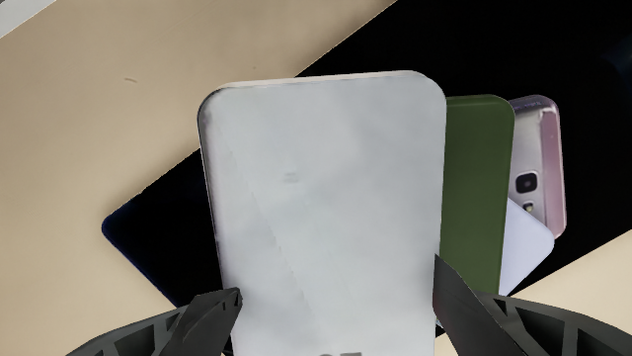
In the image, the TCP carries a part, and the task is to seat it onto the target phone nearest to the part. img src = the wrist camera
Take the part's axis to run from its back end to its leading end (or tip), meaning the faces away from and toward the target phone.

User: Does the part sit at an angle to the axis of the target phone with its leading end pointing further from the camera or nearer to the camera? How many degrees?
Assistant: nearer, 1.3°

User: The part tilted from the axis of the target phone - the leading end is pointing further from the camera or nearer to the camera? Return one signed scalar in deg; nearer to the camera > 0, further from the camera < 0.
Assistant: +1.3
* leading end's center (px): (329,272)
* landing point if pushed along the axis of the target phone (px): (325,205)

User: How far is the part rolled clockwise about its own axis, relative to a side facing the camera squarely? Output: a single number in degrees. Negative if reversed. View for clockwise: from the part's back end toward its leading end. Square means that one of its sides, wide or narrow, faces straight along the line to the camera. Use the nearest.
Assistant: +1.4

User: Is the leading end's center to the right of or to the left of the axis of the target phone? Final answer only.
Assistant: left

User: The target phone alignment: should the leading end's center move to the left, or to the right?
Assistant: right

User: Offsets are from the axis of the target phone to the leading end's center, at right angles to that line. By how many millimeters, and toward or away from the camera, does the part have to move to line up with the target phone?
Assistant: 20.5 mm away from the camera.

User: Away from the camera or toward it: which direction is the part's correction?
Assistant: Away from the camera.
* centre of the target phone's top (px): (425,223)
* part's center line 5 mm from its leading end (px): (330,282)

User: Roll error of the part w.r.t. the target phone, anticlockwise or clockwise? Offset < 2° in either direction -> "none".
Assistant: none
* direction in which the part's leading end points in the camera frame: [-0.02, -0.37, 0.93]

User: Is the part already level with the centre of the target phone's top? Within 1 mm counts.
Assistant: no
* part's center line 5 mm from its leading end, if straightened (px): (330,281)
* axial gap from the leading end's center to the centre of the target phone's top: 47.7 mm
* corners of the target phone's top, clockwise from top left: (337,109), (518,97), (498,318), (348,327)
